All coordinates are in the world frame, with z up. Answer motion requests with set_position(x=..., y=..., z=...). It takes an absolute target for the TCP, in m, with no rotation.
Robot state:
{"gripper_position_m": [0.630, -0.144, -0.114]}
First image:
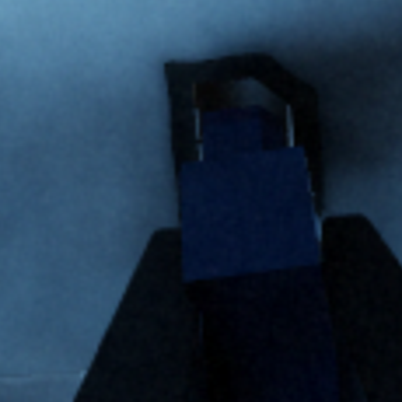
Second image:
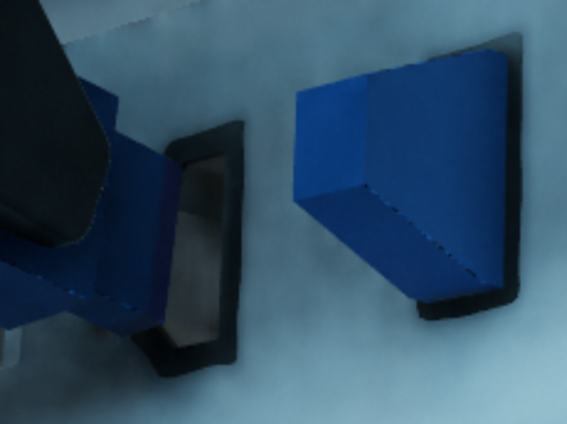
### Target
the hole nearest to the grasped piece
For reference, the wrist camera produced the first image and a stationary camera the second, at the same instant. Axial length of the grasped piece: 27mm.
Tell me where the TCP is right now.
[0.630, -0.144, -0.114]
